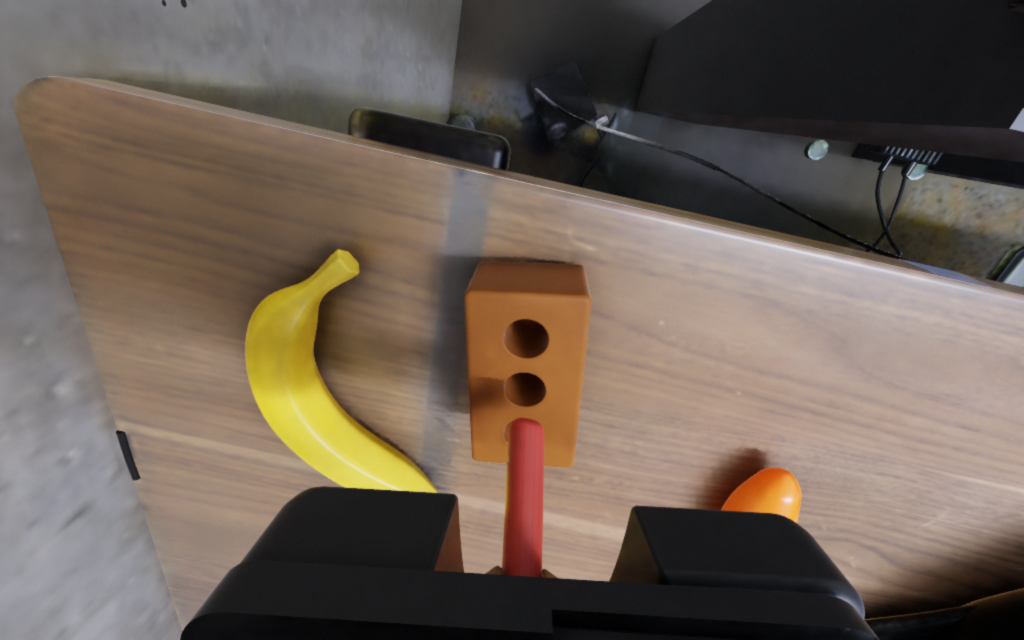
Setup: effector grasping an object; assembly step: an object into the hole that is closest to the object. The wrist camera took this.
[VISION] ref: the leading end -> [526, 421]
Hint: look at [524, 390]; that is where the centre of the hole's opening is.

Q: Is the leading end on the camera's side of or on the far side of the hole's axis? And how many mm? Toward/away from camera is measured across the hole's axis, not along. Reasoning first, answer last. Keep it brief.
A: Leading end at [526, 421], hole at [524, 390]
Gap along the axis ≈ 22.0 mm
Pushed straight in, it lands at [529, 390]
Its miss has a component of 0.0 px away from the camera
Scale that way ≈ 1.71 px/mm
Offset = 0.0 / 1.71 = 0.0 mm
So: 0.0 mm
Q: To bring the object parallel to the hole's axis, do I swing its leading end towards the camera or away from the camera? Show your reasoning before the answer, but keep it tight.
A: If it were straight, the object would be seen about 41° from end-on
It's seen about 60° from end-on
Its back end leans 60 - 41 = 19° away from the camera, so its leading end points towards the camera
So: away
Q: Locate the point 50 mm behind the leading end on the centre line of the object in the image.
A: [511, 549]
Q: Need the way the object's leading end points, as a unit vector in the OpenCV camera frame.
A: [0.13, -0.72, 0.68]
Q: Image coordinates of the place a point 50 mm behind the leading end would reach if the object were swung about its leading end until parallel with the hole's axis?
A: [518, 525]
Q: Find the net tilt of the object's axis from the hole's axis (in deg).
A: 20°
